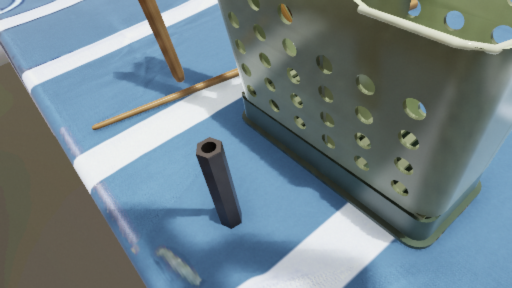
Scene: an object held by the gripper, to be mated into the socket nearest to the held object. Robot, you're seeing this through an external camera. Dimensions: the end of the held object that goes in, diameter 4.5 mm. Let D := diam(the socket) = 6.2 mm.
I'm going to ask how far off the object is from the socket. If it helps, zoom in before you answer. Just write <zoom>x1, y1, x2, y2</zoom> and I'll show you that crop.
<zoom>70, 0, 260, 190</zoom>
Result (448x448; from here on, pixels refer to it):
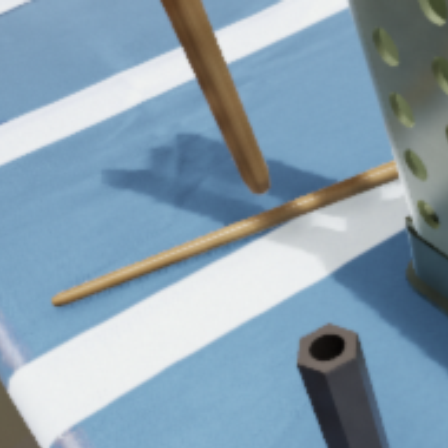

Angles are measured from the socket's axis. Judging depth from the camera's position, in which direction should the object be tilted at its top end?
Away from the camera's position

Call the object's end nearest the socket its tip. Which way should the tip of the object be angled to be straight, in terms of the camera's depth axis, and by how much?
Toward the camera, 2°

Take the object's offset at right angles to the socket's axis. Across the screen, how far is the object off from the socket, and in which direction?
2 mm to the left

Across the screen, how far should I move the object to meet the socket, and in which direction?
2 mm to the right

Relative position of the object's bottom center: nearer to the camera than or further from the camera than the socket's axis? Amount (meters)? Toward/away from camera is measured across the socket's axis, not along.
0.001 m nearer

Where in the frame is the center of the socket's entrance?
[327, 347]

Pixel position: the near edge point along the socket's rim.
[331, 359]

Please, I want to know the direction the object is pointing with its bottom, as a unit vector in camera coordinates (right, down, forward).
[0.17, 0.63, 0.76]

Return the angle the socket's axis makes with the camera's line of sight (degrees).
45

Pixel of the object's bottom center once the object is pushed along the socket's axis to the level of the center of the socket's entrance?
[316, 352]

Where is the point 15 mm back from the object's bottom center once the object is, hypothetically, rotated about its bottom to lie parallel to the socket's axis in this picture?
[230, 96]

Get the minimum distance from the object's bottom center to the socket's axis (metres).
0.002
